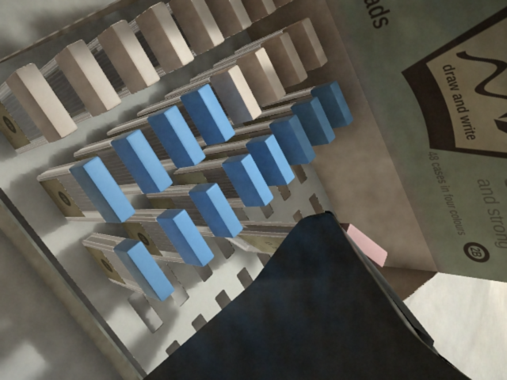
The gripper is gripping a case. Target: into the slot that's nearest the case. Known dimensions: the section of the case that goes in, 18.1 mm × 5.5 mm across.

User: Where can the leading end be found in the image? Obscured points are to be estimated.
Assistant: (233, 236)
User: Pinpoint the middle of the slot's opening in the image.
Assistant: (221, 239)
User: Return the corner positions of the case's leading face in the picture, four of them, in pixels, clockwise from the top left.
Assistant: (219, 220), (251, 240), (246, 251), (213, 231)
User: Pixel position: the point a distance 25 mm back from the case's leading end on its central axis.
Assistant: (267, 238)
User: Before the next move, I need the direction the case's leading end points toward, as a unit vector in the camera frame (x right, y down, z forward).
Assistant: [-0.56, 0.05, 0.83]
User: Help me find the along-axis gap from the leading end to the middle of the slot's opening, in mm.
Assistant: 3
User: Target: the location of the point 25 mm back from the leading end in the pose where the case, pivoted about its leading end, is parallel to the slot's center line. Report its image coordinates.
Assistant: (273, 238)
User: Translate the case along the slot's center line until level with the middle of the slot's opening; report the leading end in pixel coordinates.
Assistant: (229, 236)
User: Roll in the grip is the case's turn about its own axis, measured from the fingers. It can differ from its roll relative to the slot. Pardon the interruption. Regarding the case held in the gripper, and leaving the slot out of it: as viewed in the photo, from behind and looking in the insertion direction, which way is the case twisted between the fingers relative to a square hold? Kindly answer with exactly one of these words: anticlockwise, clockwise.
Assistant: anticlockwise
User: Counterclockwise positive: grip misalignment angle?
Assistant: +12.4°
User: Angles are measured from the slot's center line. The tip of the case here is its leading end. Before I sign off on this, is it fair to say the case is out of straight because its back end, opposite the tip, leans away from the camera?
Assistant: No
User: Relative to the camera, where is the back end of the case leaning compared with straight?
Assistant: Toward the camera
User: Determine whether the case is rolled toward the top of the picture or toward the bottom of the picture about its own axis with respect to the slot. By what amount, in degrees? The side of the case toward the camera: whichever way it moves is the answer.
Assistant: 23.4° down
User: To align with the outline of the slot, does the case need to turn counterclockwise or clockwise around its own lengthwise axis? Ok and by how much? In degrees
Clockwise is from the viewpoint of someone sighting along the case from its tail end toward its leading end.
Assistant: 23.4° clockwise
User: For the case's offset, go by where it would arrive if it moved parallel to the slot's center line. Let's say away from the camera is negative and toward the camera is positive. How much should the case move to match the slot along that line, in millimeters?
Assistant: +4 mm
